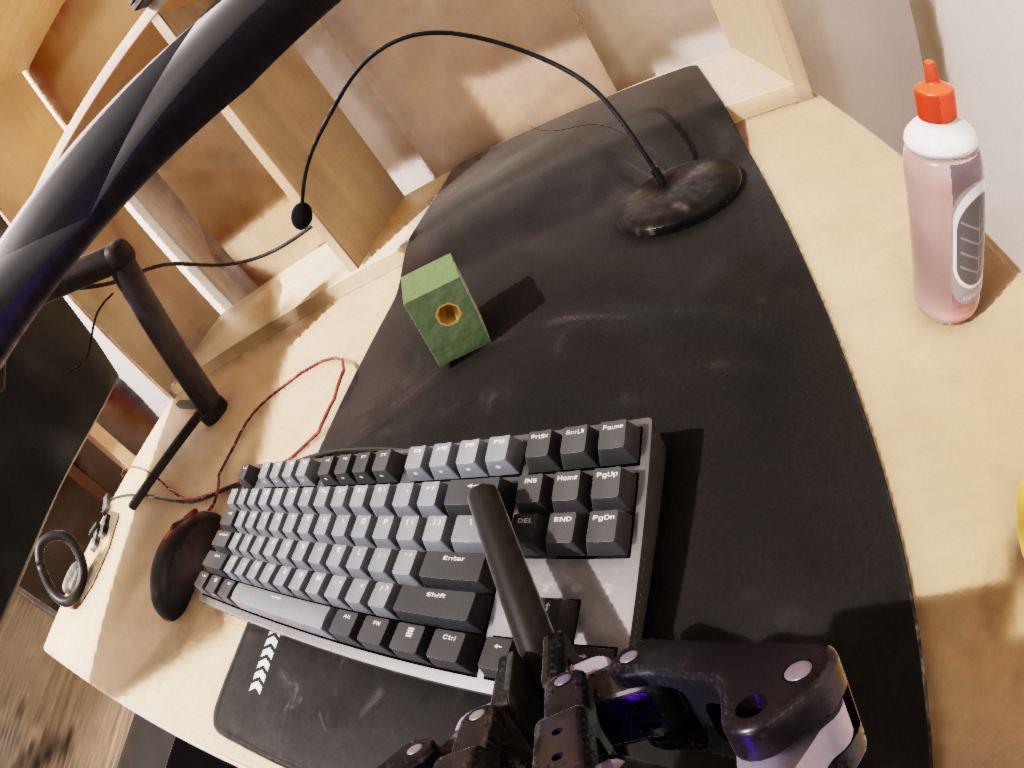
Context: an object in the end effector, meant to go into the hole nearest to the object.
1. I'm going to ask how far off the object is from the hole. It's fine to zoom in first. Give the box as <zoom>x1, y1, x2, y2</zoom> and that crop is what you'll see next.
<zoom>260, 270, 650, 660</zoom>
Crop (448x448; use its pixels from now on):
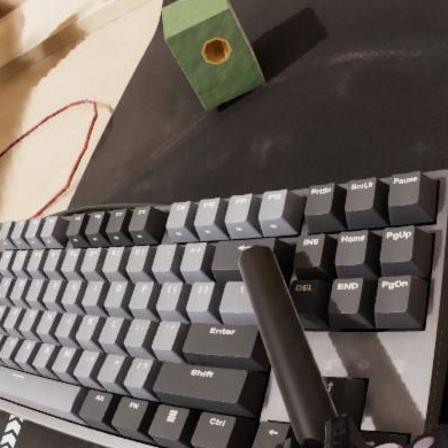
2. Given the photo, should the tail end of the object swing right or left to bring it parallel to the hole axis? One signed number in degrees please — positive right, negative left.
-3
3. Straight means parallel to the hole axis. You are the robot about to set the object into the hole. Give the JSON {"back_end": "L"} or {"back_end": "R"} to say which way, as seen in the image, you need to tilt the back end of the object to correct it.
{"back_end": "L"}
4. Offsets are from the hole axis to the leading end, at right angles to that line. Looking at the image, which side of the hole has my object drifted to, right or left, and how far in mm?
Left, 7.5 mm
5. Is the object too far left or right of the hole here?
left
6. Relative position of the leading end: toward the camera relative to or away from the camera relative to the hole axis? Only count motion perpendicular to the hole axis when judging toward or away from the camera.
Toward
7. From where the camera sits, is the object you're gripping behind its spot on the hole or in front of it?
In front
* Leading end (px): [255, 256]
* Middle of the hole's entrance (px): [216, 51]
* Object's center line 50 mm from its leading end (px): [291, 357]
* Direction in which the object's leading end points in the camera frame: [-0.28, -0.54, 0.79]
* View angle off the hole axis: 27°
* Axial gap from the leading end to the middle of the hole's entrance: 185.6 mm
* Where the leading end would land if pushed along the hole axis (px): [203, 48]
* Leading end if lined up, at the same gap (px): [275, 257]
